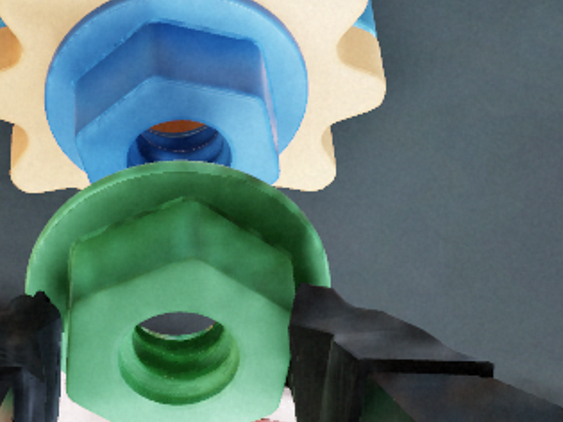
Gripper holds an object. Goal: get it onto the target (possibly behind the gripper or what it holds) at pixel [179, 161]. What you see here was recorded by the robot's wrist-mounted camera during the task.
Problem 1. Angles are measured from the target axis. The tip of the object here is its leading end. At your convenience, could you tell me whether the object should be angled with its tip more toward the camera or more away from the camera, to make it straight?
Toward
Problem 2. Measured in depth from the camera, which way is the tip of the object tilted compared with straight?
Away from the camera
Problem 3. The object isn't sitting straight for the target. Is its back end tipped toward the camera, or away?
Toward
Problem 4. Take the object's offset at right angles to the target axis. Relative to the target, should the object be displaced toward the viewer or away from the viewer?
Away from the viewer
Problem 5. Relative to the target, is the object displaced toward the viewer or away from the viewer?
Toward the viewer
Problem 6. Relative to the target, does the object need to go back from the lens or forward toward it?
Back from the lens, 2.7 mm.
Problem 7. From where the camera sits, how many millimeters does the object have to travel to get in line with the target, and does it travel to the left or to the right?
0.9 mm, to the right
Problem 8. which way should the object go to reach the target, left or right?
right
